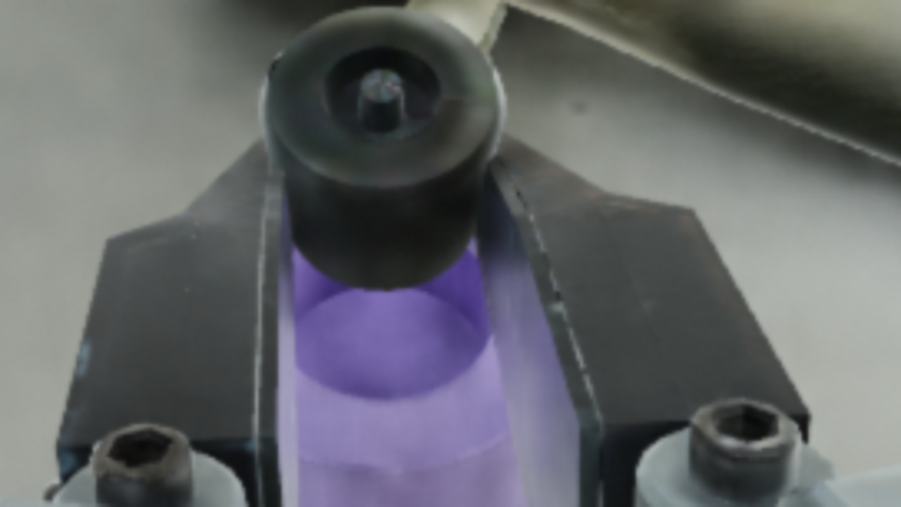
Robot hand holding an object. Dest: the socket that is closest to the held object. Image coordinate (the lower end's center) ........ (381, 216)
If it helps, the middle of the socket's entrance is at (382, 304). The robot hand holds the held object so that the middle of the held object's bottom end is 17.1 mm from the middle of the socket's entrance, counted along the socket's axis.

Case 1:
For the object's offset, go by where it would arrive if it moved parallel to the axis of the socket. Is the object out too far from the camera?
No

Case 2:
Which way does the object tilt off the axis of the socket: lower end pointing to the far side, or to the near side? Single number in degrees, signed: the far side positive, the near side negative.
7

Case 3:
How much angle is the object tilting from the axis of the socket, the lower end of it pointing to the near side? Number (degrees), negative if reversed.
-7
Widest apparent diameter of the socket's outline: 227 px
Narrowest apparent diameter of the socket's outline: 181 px
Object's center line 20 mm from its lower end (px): (381, 84)
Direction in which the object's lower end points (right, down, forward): [0.07, 0.57, 0.82]
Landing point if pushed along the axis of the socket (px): (383, 324)
